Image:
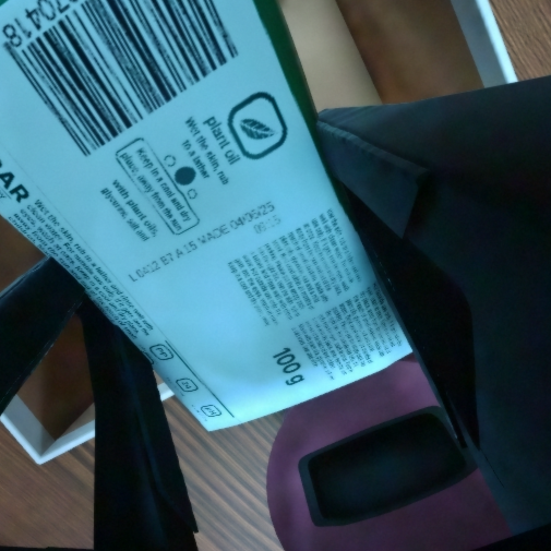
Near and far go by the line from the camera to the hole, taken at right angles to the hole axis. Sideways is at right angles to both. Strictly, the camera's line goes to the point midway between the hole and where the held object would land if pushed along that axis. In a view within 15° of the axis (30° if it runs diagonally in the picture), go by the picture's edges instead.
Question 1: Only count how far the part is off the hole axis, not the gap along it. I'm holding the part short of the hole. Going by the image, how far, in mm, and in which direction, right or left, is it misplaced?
5.9 mm, left

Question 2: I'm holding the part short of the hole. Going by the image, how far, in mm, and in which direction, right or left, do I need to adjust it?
5.9 mm, right

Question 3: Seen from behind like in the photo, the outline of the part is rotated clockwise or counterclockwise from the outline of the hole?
clockwise

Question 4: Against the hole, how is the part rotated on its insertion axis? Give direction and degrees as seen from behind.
Clockwise 3.6°

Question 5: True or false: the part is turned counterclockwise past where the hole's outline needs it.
False

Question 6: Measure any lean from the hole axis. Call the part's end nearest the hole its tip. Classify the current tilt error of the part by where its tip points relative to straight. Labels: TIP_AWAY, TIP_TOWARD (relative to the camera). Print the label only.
TIP_TOWARD
